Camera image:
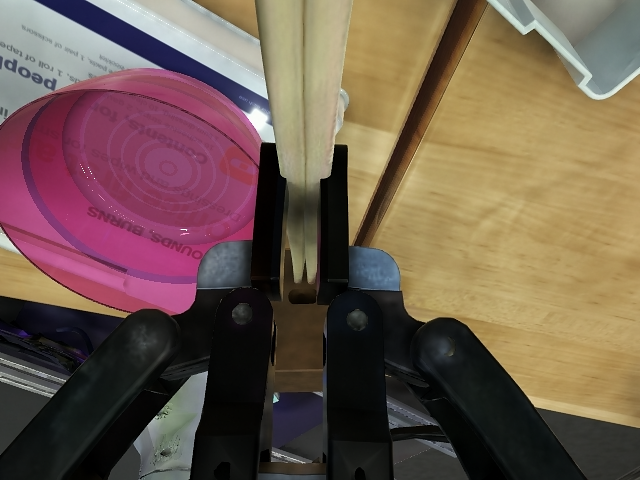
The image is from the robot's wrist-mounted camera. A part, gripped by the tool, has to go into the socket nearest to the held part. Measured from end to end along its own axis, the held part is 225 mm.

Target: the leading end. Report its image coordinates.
(304, 281)
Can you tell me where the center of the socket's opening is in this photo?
(303, 296)
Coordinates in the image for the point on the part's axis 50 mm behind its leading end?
(305, 257)
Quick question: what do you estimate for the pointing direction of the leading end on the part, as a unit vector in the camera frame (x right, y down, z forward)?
[-0.03, 0.28, 0.96]
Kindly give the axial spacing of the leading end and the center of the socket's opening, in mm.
1.6 mm
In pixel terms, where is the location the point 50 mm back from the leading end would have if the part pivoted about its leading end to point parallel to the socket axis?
(296, 225)
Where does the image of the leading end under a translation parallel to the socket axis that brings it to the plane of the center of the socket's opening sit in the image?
(304, 282)
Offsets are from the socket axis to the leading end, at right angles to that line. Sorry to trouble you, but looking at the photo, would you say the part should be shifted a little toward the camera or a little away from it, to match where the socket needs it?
toward
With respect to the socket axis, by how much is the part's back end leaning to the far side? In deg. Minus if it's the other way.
-18
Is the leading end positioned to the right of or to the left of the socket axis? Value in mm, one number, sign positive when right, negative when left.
1.9
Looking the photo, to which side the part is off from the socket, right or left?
Right
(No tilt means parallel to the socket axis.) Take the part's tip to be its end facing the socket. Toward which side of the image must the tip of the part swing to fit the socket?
Right
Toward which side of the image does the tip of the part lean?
Left
